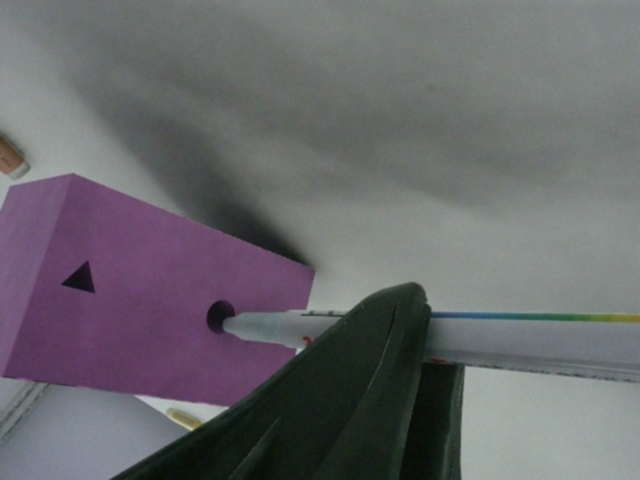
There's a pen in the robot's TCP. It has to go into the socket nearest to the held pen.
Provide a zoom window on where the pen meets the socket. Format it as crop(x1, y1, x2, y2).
crop(180, 260, 290, 370)
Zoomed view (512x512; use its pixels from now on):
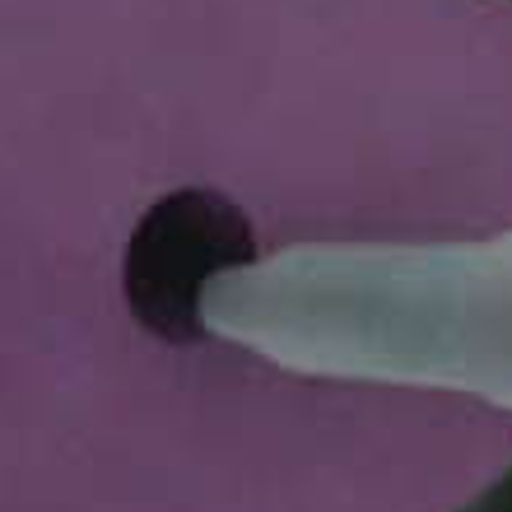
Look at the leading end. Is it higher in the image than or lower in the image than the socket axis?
lower
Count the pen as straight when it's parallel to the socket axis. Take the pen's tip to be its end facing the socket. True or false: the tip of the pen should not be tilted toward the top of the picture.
False
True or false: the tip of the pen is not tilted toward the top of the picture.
True
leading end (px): (191, 300)
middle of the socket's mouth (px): (191, 265)
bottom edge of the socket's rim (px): (172, 344)
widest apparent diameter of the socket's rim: 161 px
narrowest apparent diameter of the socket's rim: 131 px
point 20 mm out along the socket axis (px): (376, 302)
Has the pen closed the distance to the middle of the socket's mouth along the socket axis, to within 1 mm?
yes
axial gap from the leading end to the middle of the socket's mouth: 0 mm
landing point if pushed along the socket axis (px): (188, 300)
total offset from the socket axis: 2 mm
